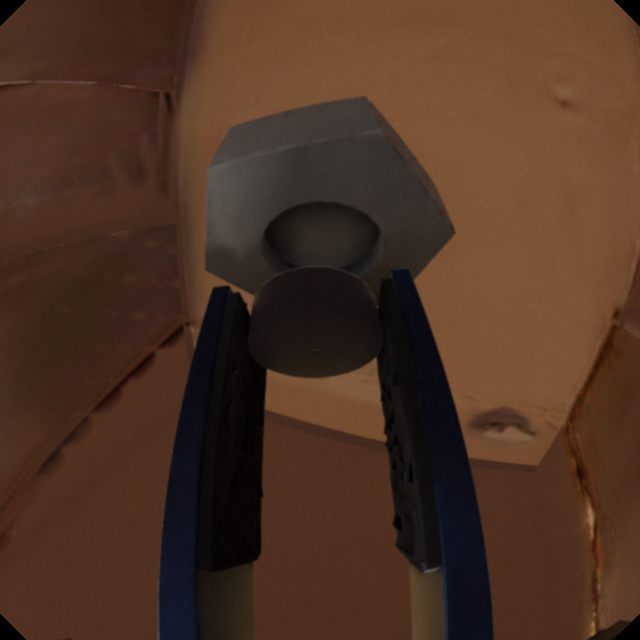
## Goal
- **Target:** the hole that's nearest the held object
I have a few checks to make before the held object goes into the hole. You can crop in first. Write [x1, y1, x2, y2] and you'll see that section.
[200, 160, 450, 410]
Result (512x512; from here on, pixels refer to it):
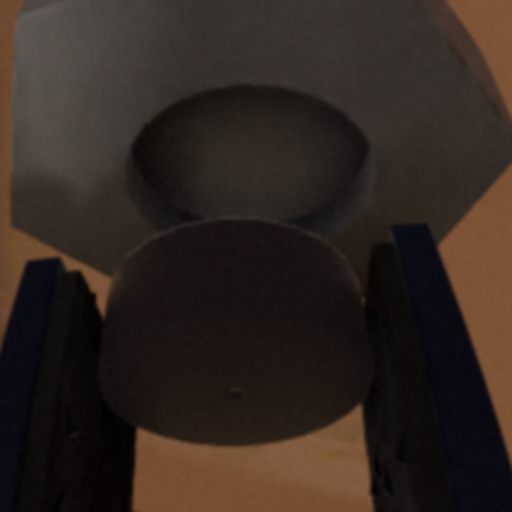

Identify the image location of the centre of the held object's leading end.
[234, 305]

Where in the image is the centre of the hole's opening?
[250, 184]

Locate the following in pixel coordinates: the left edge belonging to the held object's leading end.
[109, 308]

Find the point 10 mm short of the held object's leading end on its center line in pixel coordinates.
[236, 384]

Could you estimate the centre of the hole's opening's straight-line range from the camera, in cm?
7.9 cm

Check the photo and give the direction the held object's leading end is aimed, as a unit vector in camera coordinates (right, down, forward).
[-0.03, -0.82, 0.57]

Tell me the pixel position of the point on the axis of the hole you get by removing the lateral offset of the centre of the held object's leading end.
[251, 306]

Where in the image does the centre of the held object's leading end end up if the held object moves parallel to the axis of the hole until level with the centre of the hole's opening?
[235, 183]

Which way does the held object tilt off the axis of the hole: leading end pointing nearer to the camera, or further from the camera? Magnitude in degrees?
Further, 5°

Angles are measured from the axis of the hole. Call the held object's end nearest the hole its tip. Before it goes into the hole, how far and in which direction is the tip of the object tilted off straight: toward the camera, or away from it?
5° away from the camera

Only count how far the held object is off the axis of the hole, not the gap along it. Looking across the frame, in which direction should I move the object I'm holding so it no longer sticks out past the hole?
To the right.

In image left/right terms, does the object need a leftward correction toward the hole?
No

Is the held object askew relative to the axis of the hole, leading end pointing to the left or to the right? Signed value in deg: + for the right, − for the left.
-2

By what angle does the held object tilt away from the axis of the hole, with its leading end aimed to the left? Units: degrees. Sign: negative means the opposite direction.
2
